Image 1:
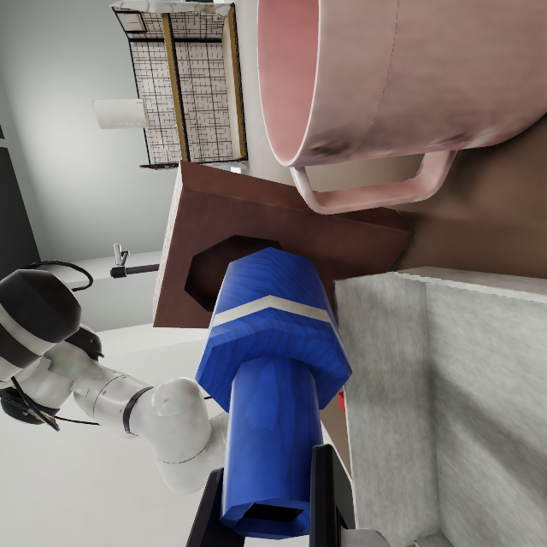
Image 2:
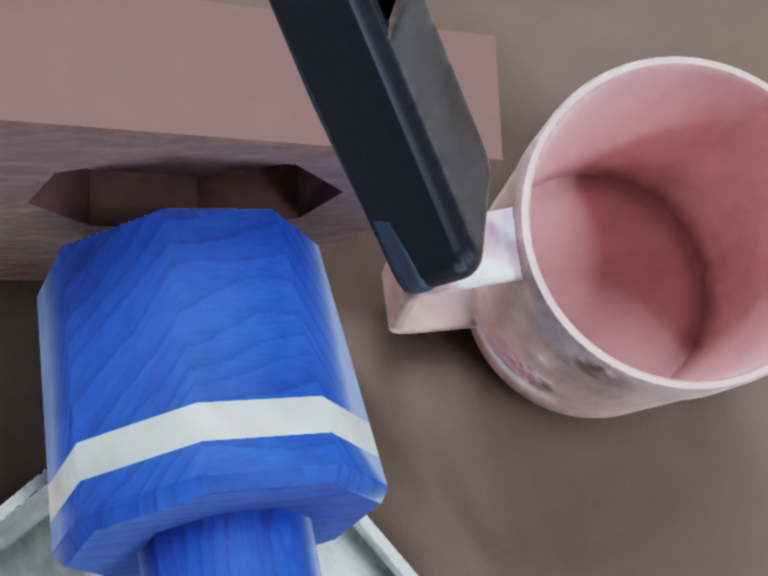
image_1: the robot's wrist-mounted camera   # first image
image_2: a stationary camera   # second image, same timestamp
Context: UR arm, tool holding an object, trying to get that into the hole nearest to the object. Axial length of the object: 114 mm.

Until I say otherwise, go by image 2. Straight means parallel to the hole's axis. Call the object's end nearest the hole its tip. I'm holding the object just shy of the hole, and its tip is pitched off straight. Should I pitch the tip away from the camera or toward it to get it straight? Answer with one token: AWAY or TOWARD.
TOWARD
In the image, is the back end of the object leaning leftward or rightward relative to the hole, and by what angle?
Rightward, 8°
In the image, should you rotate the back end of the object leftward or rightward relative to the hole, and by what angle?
Leftward, 8°
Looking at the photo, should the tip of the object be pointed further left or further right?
It should be pointed further right.
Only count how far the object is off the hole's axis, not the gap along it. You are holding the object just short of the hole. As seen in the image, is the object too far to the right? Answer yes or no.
No
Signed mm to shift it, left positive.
-2.0 mm
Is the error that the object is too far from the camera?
Yes
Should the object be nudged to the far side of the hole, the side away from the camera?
No
